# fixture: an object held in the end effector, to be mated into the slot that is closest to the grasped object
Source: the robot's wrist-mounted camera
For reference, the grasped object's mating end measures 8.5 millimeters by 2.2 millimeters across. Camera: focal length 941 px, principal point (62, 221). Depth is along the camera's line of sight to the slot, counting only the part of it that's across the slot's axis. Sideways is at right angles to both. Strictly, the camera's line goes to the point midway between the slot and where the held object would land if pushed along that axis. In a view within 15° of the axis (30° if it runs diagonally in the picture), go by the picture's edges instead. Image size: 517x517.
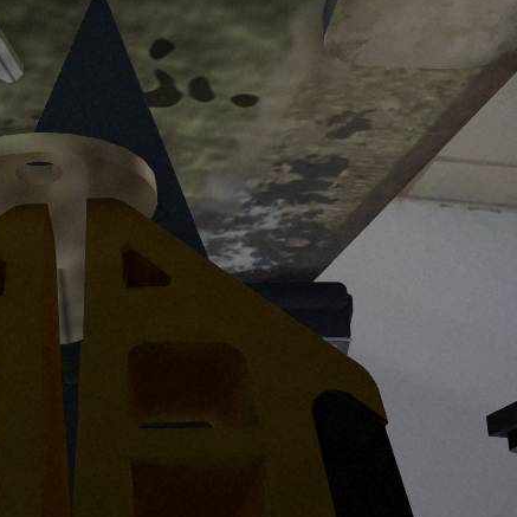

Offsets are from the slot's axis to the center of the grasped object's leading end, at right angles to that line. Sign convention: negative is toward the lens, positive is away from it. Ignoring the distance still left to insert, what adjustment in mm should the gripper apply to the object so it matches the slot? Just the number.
-0.9

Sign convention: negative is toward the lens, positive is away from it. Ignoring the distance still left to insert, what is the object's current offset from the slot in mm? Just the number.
0.9

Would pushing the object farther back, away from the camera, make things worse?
Yes

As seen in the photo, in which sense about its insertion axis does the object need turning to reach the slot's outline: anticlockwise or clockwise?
clockwise

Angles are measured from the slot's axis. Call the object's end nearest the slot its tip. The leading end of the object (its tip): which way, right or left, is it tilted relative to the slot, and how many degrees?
Left, 6°

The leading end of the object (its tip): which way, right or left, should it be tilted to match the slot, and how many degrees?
Right, 6°

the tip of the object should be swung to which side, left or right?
right
